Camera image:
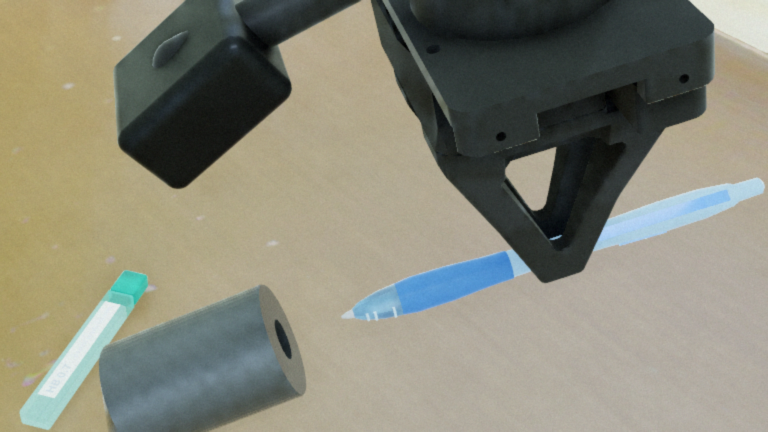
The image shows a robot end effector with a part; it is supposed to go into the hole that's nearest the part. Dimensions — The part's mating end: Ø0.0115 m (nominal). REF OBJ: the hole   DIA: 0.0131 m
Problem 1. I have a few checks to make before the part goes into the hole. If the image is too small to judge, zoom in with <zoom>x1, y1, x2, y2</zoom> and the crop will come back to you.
<zoom>220, 152, 500, 432</zoom>
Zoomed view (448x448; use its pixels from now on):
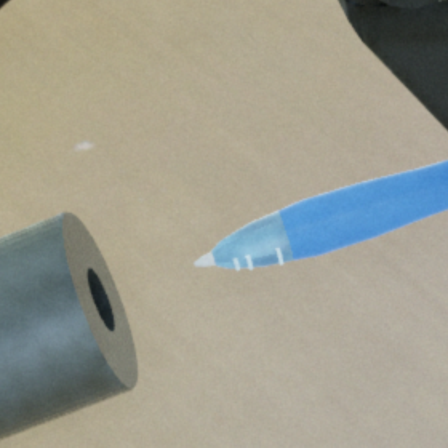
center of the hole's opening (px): (101, 299)
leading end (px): (194, 264)
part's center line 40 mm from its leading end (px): (386, 204)
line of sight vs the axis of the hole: 77.8 degrees
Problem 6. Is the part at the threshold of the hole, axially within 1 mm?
no
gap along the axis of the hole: 18.6 mm
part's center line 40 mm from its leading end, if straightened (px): (383, 191)
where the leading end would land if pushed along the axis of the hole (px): (107, 297)
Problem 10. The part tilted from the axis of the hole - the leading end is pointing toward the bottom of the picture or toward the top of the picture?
up
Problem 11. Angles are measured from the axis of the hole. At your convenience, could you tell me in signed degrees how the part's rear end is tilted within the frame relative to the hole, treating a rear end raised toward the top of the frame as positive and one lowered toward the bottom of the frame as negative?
-3.7°
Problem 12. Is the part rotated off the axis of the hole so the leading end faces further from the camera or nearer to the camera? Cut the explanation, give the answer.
nearer
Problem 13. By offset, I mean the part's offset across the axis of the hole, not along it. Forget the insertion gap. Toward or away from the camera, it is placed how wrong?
Too far away from the camera
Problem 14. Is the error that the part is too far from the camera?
Yes
